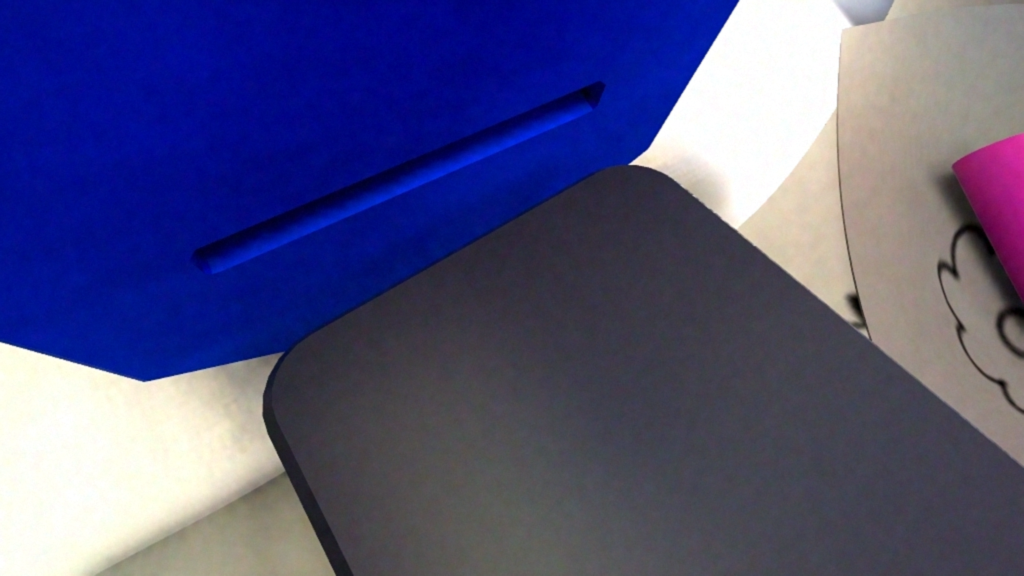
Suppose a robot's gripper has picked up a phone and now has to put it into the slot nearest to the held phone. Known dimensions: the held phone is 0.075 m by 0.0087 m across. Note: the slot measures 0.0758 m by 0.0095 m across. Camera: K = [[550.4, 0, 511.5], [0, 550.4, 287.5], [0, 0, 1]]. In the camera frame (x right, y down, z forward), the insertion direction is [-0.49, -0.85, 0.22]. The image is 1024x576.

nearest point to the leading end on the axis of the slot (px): (464, 253)
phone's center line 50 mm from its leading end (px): (683, 516)
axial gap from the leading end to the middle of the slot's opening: 17 mm
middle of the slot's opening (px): (418, 172)

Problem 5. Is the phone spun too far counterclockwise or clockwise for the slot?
Clockwise

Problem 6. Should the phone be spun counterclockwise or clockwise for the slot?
Counterclockwise

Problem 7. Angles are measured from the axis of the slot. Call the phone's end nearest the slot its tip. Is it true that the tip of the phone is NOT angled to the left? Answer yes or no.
no

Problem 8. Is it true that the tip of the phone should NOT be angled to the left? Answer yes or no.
yes

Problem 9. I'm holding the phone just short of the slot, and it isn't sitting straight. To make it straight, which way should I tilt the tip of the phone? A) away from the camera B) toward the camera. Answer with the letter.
B

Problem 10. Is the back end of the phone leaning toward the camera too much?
Yes
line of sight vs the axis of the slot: 62°
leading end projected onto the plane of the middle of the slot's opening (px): (418, 172)
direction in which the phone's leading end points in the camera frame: [-0.58, -0.68, 0.45]

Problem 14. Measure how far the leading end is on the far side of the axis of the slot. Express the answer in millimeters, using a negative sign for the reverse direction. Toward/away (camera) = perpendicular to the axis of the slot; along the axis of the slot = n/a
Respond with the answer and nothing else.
0
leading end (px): (464, 254)
